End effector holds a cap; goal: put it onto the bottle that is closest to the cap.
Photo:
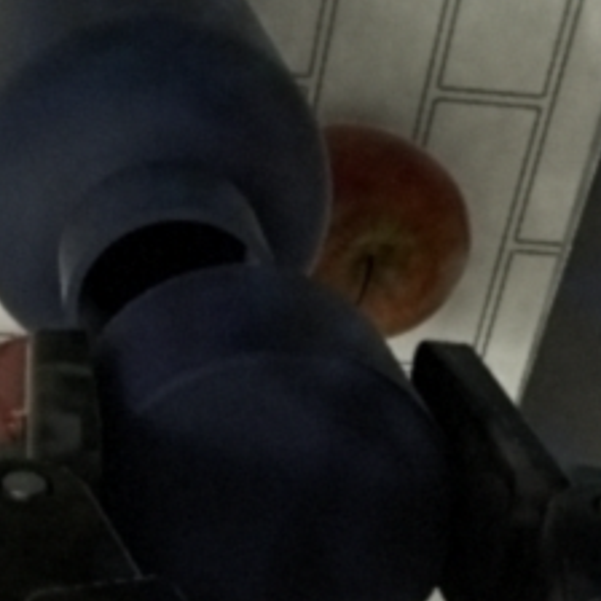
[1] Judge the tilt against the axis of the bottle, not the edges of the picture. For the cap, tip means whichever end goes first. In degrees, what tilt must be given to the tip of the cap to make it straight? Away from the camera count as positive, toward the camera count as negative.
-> -6°
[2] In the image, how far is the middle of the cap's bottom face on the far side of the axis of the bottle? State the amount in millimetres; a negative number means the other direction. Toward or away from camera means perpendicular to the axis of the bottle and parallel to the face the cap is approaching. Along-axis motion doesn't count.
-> -11.7
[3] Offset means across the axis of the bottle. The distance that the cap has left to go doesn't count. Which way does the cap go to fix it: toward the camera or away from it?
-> Away from the camera, 11.7 mm.
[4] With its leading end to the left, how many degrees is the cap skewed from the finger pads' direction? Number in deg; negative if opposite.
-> 0
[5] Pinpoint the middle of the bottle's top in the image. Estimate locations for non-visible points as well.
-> (173,309)
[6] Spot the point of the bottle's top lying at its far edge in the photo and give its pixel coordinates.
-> (198,399)
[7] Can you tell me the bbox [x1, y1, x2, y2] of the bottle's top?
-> [65, 209, 283, 403]
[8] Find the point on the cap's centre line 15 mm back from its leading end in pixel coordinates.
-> (251,473)
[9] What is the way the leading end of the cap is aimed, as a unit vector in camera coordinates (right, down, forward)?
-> [0.00, -0.36, 0.93]
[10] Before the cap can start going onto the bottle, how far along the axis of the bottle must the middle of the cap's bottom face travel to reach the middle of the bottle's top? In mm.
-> 53.6 mm
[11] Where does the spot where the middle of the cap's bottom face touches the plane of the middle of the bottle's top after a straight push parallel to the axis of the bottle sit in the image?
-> (182,240)
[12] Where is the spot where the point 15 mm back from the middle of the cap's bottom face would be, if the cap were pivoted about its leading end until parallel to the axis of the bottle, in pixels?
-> (253,484)
